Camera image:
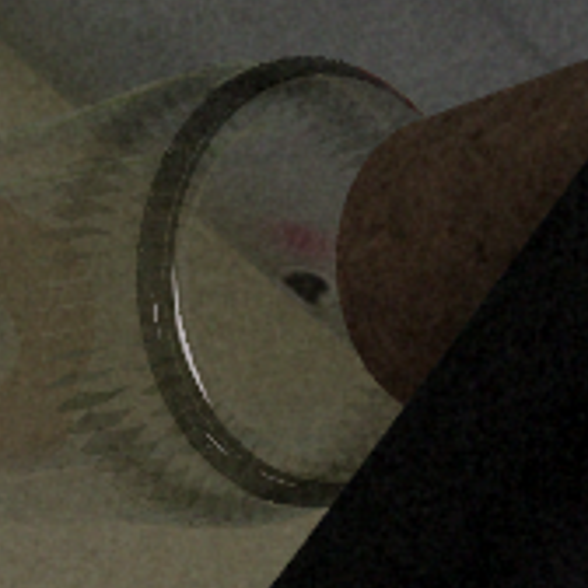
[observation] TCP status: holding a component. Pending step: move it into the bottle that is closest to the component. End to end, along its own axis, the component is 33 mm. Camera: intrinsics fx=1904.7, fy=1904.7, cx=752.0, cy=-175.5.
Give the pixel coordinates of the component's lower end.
(441, 267)
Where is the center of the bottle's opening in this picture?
(339, 272)
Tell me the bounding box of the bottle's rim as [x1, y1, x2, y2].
[193, 98, 466, 453]
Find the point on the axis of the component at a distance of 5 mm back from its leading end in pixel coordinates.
(503, 257)
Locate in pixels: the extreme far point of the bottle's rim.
(466, 252)
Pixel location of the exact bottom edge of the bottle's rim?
(359, 454)
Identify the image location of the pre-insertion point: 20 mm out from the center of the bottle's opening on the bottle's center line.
(572, 234)
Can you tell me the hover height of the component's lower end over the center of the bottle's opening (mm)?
13.1 mm
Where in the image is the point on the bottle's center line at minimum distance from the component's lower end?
(486, 248)
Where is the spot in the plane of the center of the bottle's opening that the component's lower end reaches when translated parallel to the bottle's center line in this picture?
(293, 290)
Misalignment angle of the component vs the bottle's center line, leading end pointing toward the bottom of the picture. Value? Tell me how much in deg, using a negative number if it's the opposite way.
-0.4
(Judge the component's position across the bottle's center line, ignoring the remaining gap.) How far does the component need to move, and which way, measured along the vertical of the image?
0.7 mm toward the top
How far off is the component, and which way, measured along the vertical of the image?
0.7 mm toward the bottom
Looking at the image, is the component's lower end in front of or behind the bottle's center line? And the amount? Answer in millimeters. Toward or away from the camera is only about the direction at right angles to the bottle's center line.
In front, 3.7 mm
